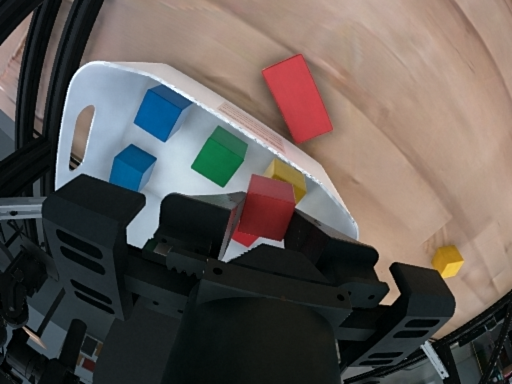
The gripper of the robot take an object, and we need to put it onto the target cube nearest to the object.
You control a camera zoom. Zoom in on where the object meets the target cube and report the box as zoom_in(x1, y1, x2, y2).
zoom_in(200, 140, 320, 260)
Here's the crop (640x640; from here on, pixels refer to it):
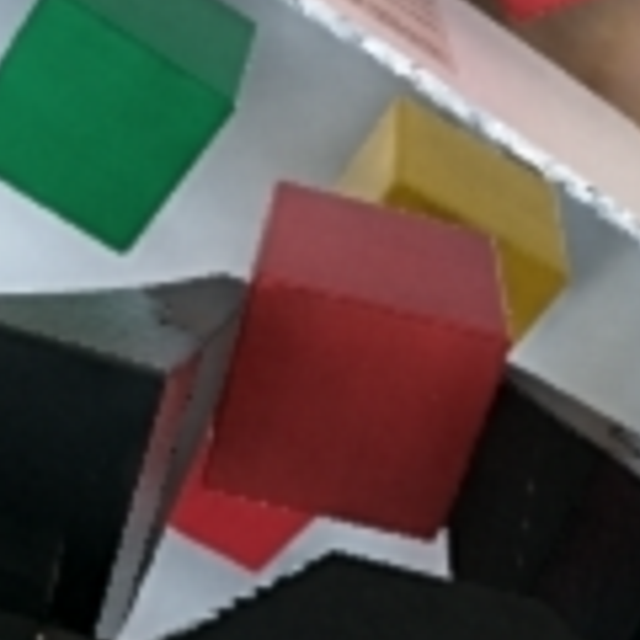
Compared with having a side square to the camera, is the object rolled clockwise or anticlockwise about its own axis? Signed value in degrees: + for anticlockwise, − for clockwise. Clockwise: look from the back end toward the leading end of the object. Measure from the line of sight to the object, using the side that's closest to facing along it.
-13
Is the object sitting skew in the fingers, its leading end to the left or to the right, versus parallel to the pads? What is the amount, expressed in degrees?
0 degrees
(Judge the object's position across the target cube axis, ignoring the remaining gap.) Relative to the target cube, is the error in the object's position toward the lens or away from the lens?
Toward the lens
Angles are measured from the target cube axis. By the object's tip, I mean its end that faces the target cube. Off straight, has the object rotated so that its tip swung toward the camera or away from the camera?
Away from the camera
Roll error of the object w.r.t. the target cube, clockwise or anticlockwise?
anticlockwise
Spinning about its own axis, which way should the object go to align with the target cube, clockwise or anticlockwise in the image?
It should go clockwise.
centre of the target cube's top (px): (428,307)
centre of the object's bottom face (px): (357,302)
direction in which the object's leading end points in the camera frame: [0.06, -0.44, 0.90]
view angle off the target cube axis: 34 degrees
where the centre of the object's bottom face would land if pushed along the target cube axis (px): (360,266)
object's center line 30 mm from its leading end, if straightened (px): (345,446)
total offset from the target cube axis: 12.0 mm
